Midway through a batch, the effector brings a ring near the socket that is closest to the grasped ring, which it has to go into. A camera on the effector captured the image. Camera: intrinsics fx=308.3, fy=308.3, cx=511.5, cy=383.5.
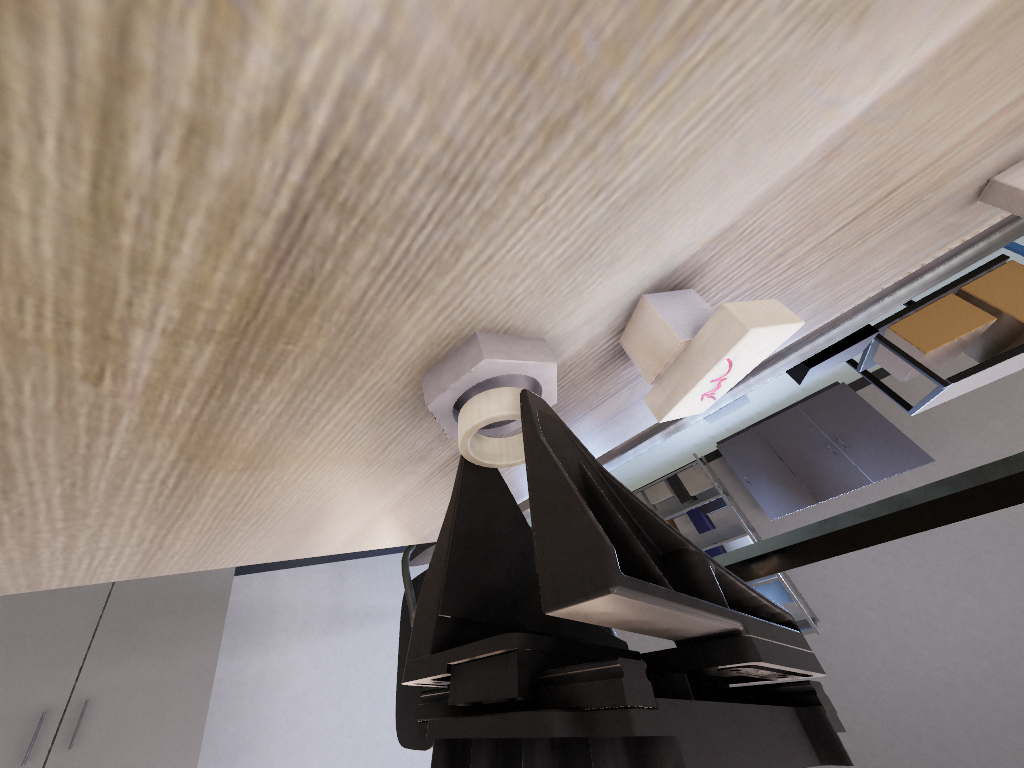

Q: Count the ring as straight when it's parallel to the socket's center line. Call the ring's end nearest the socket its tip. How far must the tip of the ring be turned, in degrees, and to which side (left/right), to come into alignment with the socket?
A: 9 degrees, left
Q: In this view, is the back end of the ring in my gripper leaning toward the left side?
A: Yes
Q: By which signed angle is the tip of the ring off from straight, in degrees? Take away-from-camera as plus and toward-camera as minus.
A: +10°
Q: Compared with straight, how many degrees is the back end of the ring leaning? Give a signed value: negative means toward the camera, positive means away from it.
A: -10°
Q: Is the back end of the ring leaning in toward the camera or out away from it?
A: toward
